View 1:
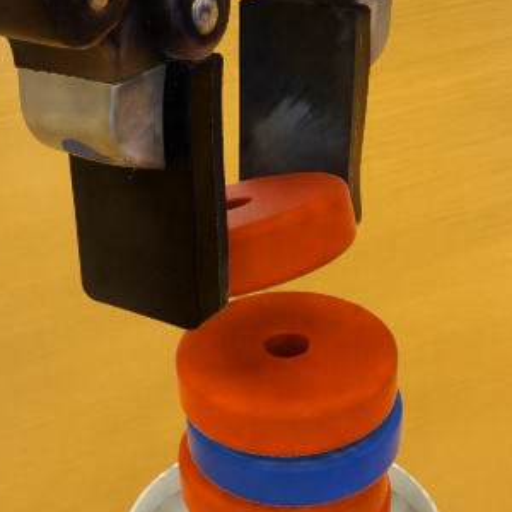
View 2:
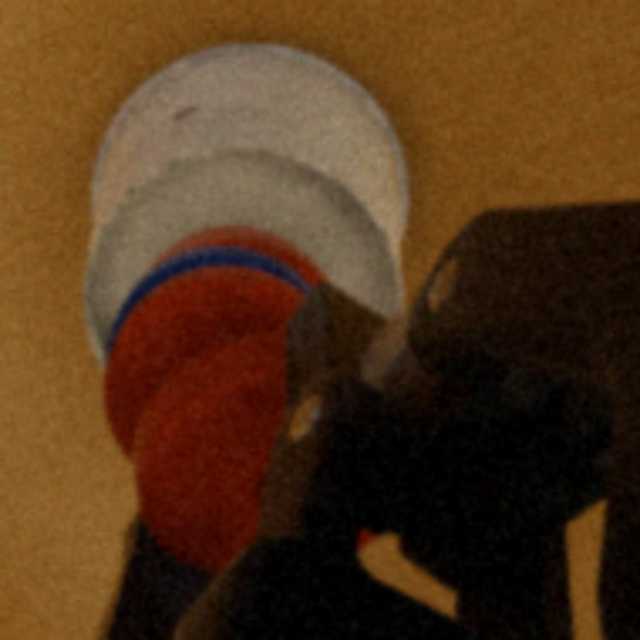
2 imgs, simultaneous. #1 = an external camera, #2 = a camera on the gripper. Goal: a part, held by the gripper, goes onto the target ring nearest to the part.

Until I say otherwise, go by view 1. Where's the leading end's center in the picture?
(243, 264)
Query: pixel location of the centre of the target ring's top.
(285, 343)
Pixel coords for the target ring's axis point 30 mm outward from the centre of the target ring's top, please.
(281, 178)
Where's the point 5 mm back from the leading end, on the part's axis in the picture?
(236, 234)
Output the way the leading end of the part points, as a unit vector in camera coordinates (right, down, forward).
[0.23, 0.91, 0.35]
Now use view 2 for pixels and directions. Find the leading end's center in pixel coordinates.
(268, 442)
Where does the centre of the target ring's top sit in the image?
(225, 400)
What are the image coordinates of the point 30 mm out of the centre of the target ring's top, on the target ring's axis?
(217, 488)
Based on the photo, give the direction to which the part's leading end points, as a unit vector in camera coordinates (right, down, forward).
[-0.23, -0.48, 0.85]
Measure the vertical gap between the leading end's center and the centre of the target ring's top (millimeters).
15.4
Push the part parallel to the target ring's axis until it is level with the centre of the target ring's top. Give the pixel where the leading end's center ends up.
(268, 401)
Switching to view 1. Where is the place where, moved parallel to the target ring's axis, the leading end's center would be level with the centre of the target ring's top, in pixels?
(247, 345)
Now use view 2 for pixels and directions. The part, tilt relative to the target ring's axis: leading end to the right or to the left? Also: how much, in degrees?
12.0° left
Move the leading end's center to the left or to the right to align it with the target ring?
left
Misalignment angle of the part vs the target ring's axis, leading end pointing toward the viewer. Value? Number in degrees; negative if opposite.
14.2
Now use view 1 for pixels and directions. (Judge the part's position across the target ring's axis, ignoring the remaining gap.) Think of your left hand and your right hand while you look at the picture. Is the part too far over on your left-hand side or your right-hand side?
It's too far over on the left-hand side.
